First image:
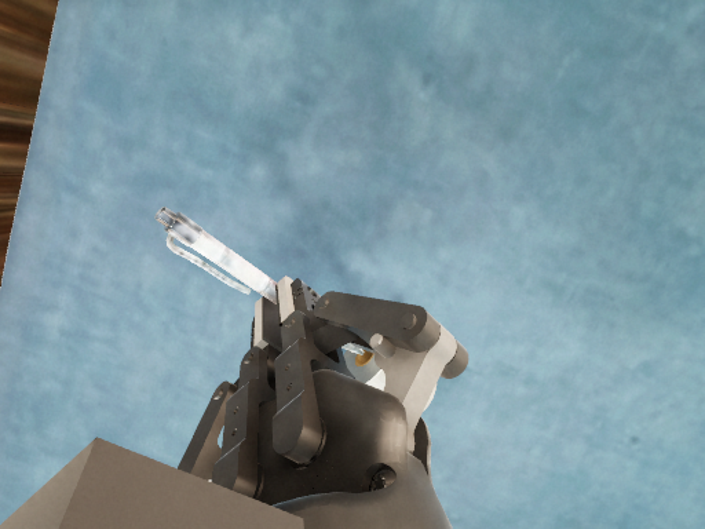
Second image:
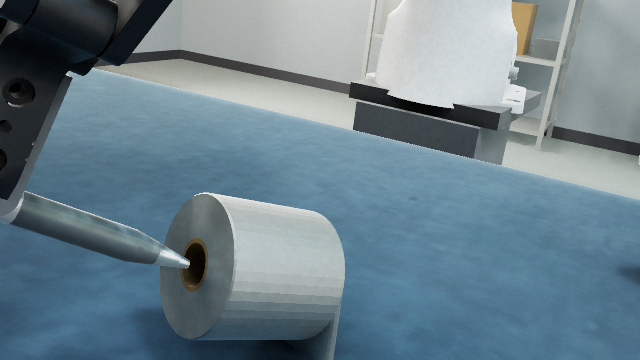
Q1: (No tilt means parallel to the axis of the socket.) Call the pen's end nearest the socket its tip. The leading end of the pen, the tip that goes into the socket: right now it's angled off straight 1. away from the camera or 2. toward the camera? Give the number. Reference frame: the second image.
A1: 1
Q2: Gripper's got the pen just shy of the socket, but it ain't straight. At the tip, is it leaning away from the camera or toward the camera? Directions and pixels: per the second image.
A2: Away
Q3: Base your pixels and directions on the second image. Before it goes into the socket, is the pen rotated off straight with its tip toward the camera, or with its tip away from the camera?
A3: It's rotated with its tip away from the camera.
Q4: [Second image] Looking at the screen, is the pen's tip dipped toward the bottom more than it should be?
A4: Yes
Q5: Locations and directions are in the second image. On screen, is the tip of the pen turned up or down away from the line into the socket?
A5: down
